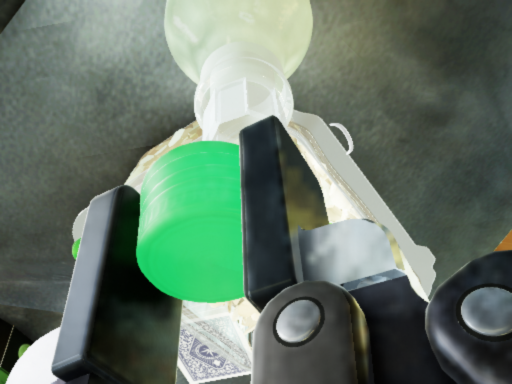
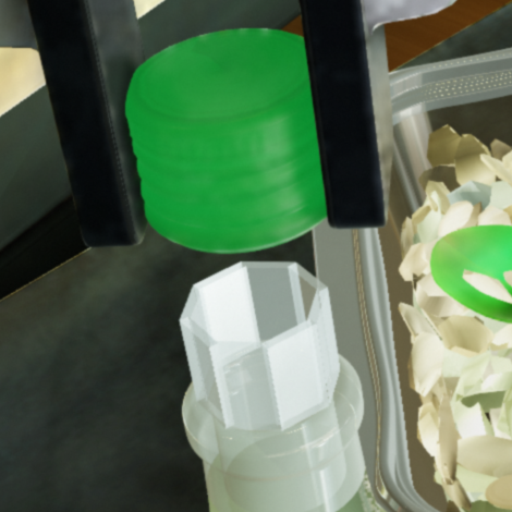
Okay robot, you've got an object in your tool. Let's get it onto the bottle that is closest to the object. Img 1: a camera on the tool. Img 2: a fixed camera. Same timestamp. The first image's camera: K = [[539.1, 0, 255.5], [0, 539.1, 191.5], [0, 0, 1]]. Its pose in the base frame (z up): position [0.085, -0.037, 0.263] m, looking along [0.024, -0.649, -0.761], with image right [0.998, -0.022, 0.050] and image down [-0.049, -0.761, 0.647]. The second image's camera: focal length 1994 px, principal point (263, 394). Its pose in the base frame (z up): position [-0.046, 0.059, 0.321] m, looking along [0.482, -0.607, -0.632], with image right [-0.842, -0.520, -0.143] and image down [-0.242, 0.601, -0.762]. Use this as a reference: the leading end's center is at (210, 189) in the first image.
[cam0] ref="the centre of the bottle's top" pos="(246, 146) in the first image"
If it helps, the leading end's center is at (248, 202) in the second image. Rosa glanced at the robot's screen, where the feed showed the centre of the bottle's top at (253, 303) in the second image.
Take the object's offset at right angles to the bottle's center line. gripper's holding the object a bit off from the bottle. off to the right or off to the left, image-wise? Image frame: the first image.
to the left

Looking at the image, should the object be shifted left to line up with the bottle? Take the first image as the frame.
No

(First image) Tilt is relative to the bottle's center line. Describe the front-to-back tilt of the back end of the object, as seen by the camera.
Leaning away from the camera

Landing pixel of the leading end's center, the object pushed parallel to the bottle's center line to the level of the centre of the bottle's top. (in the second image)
(274, 347)

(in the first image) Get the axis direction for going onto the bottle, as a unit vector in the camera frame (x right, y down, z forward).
[-0.05, -0.65, 0.76]

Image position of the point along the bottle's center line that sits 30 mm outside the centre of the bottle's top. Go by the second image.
(218, 113)

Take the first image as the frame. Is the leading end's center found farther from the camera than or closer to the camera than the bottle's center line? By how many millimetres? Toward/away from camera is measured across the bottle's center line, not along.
6.6 mm closer

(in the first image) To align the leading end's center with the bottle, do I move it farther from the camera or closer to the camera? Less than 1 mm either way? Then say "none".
Farther

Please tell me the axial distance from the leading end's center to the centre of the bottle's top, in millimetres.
22.8

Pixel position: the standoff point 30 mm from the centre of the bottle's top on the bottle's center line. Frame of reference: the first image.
(252, 239)

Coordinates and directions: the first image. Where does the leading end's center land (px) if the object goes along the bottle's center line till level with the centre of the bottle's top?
(211, 122)

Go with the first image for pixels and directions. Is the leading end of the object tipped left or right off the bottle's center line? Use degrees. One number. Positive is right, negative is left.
-2

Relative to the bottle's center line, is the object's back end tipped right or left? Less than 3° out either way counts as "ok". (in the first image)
ok

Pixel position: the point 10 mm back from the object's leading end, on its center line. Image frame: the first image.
(211, 227)

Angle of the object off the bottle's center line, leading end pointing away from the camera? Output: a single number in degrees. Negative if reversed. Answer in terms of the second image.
-3
